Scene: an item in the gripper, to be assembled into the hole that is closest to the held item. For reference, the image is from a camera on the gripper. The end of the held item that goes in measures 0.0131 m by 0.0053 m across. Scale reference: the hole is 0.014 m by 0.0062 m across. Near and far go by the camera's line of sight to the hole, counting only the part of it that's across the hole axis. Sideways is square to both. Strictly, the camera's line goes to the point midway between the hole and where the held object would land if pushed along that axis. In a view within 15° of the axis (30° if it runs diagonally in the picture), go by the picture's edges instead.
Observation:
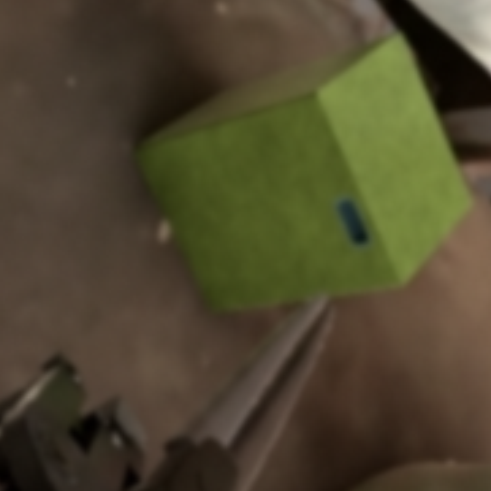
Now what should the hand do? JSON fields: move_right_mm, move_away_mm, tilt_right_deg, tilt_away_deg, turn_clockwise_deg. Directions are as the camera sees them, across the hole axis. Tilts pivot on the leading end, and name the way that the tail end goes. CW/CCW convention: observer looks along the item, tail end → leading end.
{"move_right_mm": -10.1, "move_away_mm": -2.9, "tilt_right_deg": -4, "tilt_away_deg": 14, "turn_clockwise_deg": 9}
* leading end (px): (326, 301)
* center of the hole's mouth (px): (353, 222)
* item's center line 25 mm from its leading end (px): (295, 345)
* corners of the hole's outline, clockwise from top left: (334, 202), (352, 198), (371, 242), (354, 245)
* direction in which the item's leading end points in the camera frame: [0.32, -0.27, 0.91]
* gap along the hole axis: 26.6 mm
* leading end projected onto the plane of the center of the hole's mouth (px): (372, 252)
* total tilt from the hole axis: 15°
